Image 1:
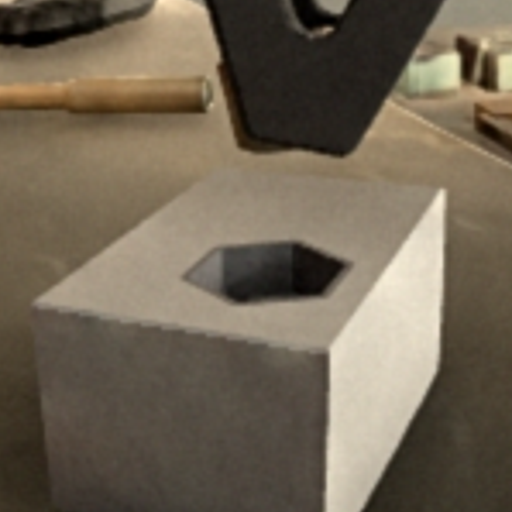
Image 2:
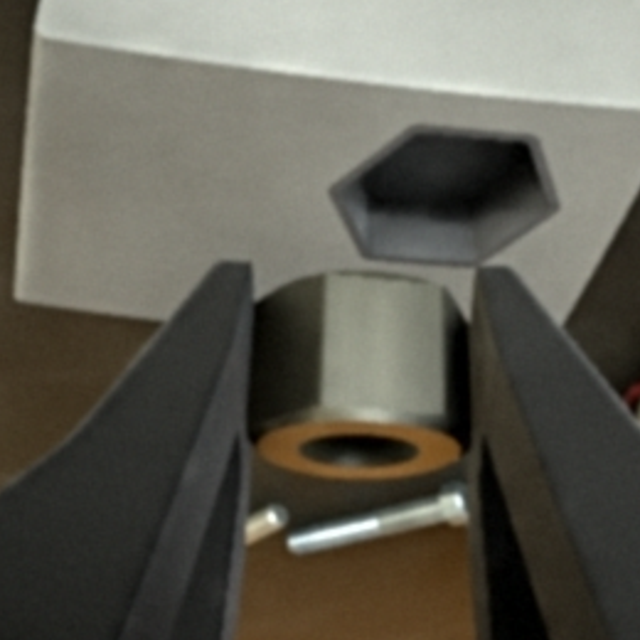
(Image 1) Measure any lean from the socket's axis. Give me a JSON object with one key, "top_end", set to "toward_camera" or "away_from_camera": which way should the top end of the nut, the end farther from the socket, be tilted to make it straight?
{"top_end": "toward_camera"}
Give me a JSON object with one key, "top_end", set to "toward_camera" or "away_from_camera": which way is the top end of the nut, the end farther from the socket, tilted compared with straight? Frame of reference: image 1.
{"top_end": "away_from_camera"}
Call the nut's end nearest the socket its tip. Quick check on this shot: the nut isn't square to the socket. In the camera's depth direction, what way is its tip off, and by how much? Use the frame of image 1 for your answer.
Toward the camera, 6°
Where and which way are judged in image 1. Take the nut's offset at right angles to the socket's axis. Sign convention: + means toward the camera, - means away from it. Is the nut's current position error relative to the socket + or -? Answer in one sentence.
The error is -.
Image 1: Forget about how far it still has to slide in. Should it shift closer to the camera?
Yes
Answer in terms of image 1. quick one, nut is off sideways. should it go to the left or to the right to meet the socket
to the left
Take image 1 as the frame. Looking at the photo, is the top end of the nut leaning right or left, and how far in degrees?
Left, 11°
